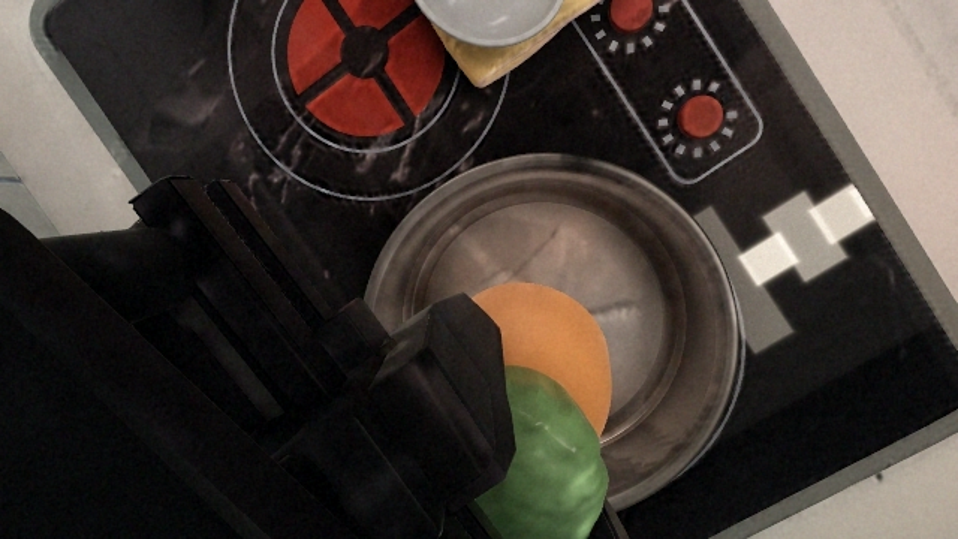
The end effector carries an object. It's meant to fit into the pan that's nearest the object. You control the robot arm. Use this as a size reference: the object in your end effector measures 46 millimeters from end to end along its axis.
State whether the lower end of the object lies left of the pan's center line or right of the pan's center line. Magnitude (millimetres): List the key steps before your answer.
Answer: Leading end at [524, 357], pan at [544, 346]
Gap along the axis ≈ 12.1 mm
Pushed straight in, it lands at [525, 343]
Its miss has a component of 19.2 px left
Scale that way ≈ 3.91 px/mm
Offset = 19.2 / 3.91 = 4.9 mm
Answer: 4.9 mm left

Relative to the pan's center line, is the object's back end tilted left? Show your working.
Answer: Leading end at [524, 357]
30 mm back along its center line: [506, 439]
If it were straight, that would be at [523, 410]
The difference has a component of 18.9 px left
At about 5.88 px/mm, that's 18.9 / 5.88 = 3.2 mm
Its back end leans asin(3.2 / 30) = 6° that way, so its leading end points right
Answer: Yes

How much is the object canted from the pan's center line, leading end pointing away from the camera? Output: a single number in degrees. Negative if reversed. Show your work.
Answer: If it were straight, the object would be seen about 17° from end-on
It's seen about 28° from end-on
Its back end leans 28 - 17 = 11° farther from the camera, so its leading end points closer to the camera
Answer: -11
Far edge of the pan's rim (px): [551, 511]
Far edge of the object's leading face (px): [530, 427]
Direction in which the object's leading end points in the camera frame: [0.20, -0.29, 0.94]
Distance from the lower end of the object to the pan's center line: 5.0 mm
